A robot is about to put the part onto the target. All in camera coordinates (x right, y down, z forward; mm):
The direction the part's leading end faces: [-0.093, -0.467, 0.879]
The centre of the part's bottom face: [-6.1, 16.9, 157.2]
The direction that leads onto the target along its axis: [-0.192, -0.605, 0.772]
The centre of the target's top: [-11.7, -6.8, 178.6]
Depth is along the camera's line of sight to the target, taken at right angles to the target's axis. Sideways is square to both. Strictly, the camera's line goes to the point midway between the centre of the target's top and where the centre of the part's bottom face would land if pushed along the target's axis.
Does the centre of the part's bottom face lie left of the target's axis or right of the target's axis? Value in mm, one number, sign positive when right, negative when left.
-1.3
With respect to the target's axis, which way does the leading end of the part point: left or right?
right
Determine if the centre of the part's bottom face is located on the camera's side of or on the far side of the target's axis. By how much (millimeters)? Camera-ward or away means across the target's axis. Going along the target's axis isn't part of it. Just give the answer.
far side, 5.3 mm
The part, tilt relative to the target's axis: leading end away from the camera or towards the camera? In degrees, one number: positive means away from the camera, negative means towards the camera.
+11
